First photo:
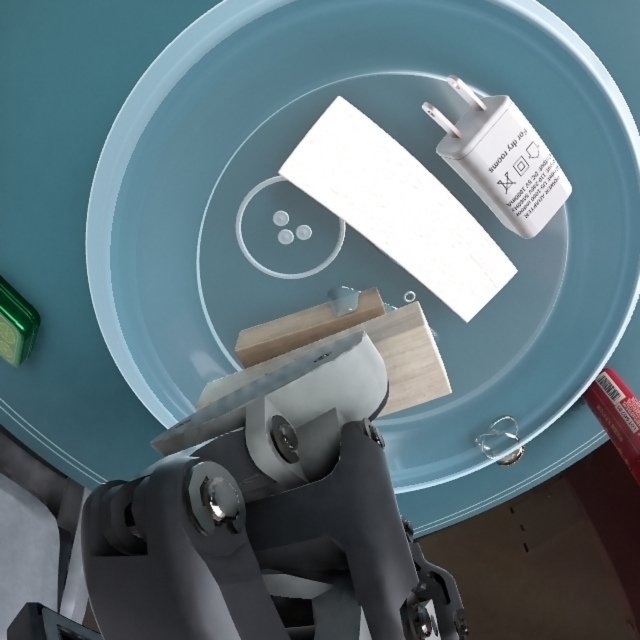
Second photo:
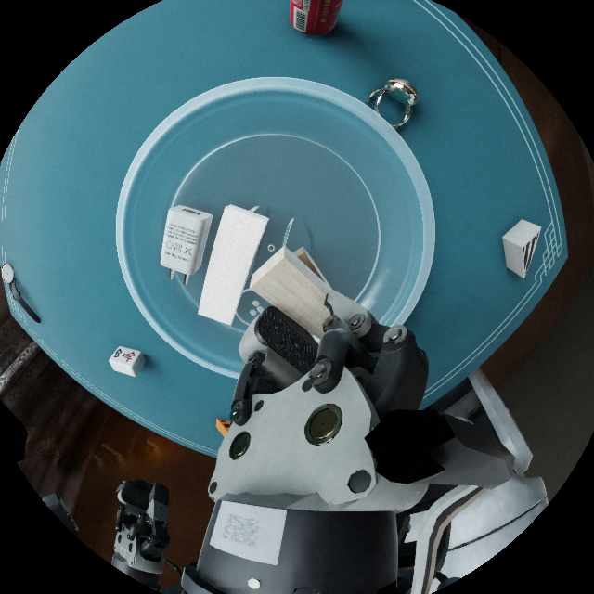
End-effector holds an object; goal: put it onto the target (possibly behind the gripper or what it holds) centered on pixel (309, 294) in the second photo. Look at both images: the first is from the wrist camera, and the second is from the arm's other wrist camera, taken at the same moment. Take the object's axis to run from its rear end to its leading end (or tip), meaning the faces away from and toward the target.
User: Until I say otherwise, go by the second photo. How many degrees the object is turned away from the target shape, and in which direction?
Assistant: 10° counterclockwise
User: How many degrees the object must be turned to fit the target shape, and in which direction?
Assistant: 10° clockwise
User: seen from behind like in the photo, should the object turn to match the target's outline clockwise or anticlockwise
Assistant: clockwise
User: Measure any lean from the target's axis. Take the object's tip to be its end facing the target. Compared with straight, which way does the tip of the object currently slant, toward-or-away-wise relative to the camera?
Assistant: Toward the camera
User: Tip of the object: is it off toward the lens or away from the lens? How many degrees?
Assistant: Toward the lens, 9°
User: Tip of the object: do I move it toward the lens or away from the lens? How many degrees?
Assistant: Away from the lens, 9°
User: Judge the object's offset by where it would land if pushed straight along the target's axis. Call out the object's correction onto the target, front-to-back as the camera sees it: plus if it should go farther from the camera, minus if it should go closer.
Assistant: -0.7 mm
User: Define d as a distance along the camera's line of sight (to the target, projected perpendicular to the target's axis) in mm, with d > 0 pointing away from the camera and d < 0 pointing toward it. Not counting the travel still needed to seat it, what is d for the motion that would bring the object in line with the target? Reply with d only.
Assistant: -0.7
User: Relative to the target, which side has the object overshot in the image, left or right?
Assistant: Right
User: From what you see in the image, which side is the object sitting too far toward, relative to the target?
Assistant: The right
